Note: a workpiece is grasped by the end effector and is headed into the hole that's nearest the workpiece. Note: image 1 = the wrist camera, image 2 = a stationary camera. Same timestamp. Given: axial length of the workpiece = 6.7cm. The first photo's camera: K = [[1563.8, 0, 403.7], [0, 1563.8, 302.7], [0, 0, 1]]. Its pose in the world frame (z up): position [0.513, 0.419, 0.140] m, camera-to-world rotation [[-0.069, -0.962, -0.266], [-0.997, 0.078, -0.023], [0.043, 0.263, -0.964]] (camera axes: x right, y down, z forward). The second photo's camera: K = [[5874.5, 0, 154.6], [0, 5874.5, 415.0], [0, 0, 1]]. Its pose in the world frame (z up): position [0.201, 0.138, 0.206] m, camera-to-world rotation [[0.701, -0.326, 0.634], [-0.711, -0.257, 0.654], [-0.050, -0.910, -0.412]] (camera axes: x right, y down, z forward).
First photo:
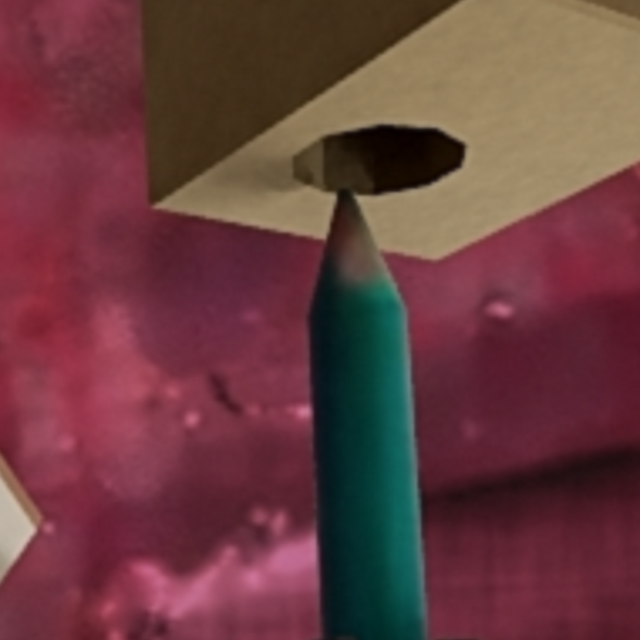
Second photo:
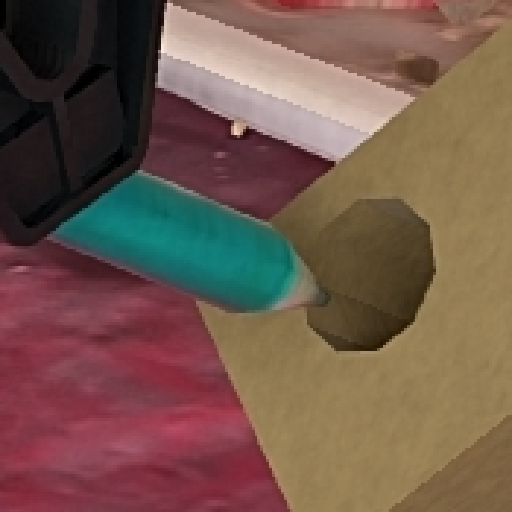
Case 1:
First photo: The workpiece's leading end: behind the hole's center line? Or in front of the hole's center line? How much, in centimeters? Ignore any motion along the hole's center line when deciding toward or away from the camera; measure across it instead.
Behind, 0.29 cm
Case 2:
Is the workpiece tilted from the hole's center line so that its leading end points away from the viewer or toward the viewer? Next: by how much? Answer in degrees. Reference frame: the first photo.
Away, 0.3°
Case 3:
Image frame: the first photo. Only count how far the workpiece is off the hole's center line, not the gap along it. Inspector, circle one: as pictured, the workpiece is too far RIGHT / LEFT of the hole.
Left
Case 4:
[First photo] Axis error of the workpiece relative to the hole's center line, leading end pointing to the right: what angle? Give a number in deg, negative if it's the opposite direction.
1.2
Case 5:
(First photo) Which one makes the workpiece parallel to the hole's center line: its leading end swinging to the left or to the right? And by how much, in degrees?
Left, 1.2°
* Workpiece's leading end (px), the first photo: [345, 190]
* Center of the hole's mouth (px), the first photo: [378, 161]
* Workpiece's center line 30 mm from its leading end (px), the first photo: [368, 623]
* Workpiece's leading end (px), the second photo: [325, 300]
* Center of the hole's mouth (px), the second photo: [368, 274]
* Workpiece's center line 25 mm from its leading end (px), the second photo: [114, 213]
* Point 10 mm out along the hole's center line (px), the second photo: [288, 241]
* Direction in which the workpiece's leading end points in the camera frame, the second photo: [0.63, 0.24, 0.74]
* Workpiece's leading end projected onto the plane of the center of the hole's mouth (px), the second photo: [331, 302]
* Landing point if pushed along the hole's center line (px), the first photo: [344, 180]
